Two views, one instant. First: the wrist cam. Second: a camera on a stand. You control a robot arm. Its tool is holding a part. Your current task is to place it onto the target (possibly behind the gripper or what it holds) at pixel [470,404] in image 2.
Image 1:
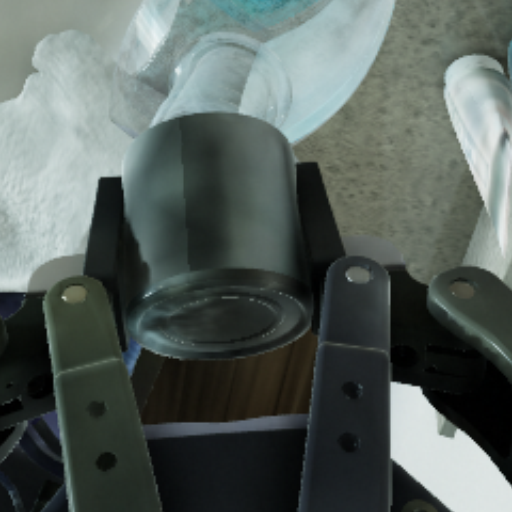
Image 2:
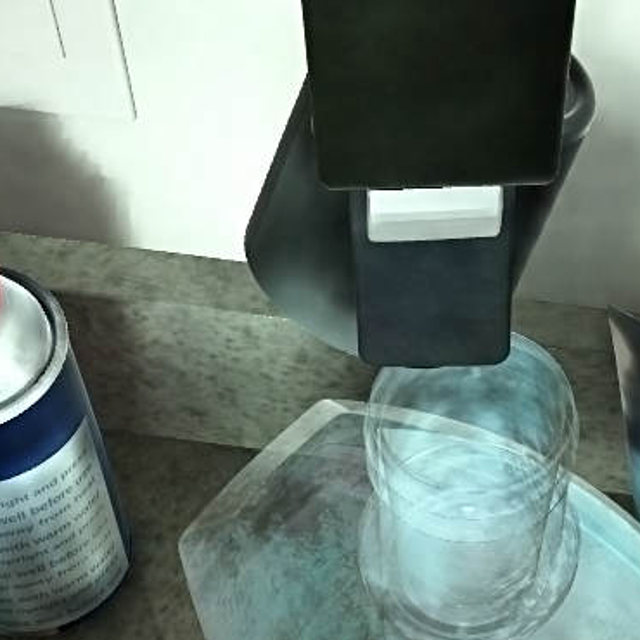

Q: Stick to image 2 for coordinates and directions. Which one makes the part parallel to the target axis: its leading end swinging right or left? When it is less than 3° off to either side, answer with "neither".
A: Right
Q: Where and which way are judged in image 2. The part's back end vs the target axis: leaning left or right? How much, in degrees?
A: 22° right
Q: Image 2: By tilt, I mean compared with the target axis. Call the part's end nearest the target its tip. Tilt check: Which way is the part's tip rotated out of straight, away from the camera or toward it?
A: The tip is rotated 14° toward the camera.
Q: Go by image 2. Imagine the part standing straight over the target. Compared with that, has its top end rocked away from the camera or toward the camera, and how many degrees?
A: Away from the camera, 14 degrees.
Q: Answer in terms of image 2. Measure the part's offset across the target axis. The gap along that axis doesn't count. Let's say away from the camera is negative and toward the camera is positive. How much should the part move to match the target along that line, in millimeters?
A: +7.4 mm
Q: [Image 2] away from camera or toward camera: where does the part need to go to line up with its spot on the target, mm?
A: toward camera, 7.4 mm
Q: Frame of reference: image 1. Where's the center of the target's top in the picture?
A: [202, 161]
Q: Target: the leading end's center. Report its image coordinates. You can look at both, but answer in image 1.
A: [208, 163]
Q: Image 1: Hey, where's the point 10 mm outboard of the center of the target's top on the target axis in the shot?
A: [194, 180]
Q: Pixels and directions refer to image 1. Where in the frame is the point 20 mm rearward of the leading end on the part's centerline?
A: [214, 234]
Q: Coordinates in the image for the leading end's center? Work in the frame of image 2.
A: [374, 280]
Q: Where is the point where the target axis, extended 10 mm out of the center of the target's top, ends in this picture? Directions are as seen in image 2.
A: [471, 366]
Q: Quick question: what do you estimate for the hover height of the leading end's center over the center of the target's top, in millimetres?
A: 23.2
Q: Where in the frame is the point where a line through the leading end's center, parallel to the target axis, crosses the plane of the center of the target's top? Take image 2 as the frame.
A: [379, 371]
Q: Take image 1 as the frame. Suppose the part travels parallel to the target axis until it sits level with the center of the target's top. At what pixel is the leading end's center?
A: [225, 117]
